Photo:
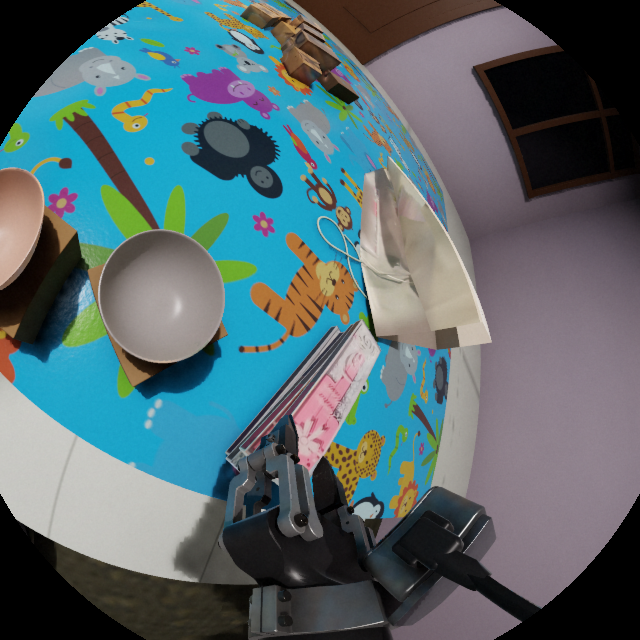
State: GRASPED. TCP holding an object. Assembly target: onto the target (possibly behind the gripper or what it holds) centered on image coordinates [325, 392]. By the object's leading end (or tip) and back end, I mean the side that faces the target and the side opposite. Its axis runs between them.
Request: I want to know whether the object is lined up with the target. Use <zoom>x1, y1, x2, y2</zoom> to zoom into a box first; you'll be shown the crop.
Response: <zoom>140, 200, 490, 550</zoom>
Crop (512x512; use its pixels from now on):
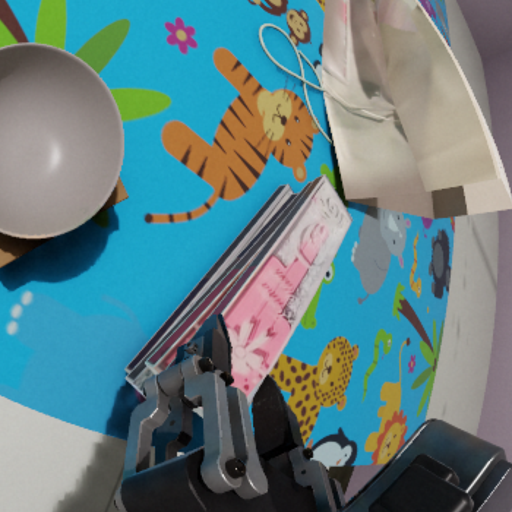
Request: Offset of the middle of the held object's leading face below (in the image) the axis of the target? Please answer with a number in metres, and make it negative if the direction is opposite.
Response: -0.0005
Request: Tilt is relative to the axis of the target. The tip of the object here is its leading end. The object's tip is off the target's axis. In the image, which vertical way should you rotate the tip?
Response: Up
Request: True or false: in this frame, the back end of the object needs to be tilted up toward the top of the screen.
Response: False
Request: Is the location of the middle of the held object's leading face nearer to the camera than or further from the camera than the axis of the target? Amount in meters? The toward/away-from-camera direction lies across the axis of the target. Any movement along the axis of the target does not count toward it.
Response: 0.0099 m nearer
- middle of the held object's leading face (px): (277, 281)
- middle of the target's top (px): (270, 281)
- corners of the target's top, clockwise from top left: (319, 178), (341, 224), (200, 415), (153, 367)
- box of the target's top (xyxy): [153, 178, 341, 415]
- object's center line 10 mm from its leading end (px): (288, 278)
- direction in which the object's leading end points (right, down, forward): [-0.70, 0.33, 0.63]
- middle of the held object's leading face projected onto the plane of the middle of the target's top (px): (261, 280)
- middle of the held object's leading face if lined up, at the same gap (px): (287, 282)
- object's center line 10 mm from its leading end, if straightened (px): (288, 281)
